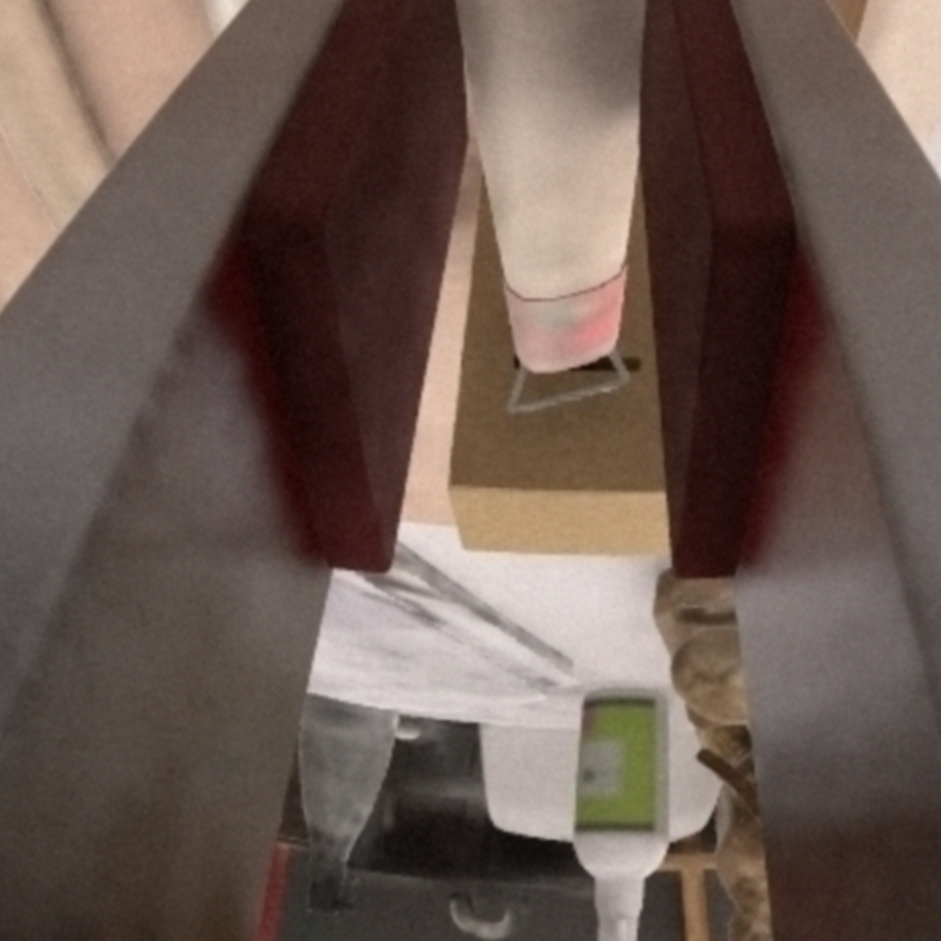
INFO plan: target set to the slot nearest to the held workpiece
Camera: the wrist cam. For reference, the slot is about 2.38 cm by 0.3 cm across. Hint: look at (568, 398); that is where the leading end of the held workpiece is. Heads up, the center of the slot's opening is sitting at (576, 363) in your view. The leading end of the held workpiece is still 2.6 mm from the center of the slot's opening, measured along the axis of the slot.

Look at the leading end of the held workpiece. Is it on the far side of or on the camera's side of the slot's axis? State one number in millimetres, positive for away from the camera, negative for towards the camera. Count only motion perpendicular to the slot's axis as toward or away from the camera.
-9

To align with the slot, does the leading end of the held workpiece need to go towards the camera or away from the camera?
away

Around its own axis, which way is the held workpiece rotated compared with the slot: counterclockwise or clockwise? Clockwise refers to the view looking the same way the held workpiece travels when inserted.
counterclockwise

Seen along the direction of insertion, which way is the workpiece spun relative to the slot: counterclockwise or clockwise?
It's spun counterclockwise.

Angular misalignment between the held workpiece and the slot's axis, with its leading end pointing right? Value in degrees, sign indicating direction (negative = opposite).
0

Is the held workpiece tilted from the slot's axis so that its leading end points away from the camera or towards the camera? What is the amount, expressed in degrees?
away, 14 deg

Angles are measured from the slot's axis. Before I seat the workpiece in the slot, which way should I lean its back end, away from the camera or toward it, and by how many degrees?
Away from the camera, by 14 degrees.

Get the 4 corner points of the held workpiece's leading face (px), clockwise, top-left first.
(510, 409), (623, 379), (625, 385), (512, 415)

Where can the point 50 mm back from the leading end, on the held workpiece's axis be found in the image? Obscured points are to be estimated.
(565, 307)

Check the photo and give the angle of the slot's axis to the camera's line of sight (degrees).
30 deg

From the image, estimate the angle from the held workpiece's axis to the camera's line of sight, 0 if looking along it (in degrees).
14 deg

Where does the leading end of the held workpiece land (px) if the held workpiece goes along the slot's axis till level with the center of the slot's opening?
(568, 404)

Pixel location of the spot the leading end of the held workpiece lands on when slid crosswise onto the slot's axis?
(576, 357)
